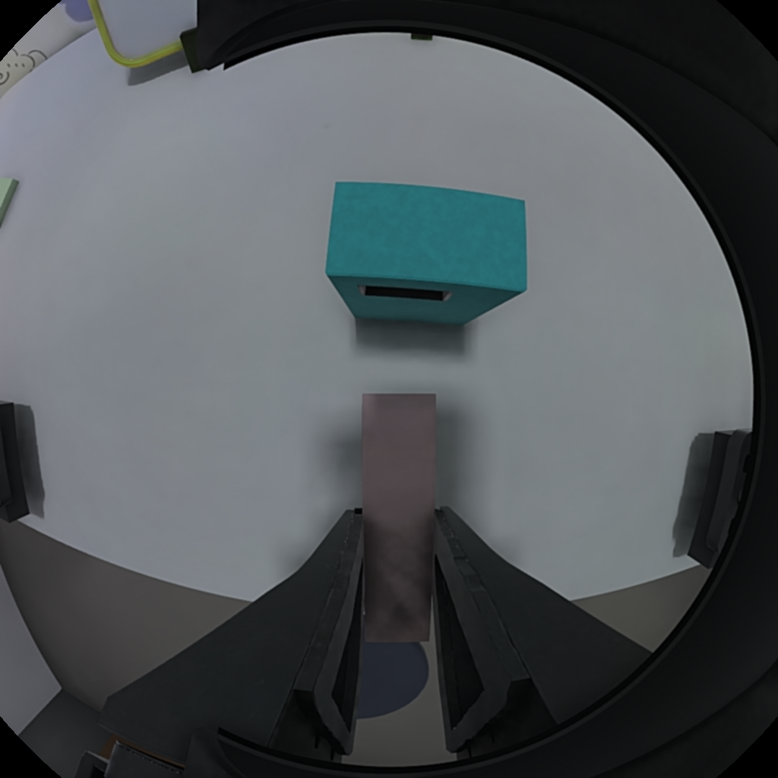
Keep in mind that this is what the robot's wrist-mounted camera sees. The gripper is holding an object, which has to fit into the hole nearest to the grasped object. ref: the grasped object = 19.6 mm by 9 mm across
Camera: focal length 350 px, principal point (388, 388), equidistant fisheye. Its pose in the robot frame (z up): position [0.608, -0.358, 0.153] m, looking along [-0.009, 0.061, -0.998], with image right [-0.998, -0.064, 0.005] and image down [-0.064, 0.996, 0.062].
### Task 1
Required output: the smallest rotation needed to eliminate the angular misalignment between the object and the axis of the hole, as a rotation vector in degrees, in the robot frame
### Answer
[-7, 0, -4]

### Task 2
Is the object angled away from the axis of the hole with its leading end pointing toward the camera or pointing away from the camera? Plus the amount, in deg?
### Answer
Away, 7.2 degrees

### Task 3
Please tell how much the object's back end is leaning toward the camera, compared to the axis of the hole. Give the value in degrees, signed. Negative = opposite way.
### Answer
7.2

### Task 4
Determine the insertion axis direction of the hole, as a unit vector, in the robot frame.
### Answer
[0.00, -1.00, 0.00]

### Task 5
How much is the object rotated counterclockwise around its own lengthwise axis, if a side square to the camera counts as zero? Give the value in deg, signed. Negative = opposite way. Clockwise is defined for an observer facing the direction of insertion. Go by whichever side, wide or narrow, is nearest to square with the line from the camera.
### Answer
-1.3

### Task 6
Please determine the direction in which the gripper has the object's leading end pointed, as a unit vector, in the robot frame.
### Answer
[0.06, -0.99, -0.13]

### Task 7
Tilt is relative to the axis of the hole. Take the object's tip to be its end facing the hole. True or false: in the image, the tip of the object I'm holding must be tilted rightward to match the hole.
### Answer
True

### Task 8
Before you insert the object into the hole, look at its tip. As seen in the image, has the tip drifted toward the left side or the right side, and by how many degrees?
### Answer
The left side, 3.8 degrees

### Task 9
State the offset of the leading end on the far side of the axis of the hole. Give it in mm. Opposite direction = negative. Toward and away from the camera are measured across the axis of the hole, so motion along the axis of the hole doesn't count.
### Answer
1

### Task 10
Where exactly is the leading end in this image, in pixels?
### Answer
(398, 394)

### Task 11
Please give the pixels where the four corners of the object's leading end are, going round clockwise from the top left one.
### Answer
(362, 393), (436, 393), (432, 395), (364, 395)

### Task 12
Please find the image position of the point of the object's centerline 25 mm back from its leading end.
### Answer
(398, 484)

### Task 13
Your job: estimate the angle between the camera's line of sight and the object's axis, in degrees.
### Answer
87.1 degrees

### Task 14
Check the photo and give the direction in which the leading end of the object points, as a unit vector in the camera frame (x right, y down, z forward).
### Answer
[0.00, -1.00, 0.07]

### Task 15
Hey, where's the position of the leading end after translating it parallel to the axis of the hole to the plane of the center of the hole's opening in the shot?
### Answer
(405, 293)

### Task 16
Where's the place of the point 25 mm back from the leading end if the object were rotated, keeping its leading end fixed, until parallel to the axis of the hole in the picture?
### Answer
(392, 480)

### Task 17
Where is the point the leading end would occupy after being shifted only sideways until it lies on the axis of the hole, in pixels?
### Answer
(398, 394)
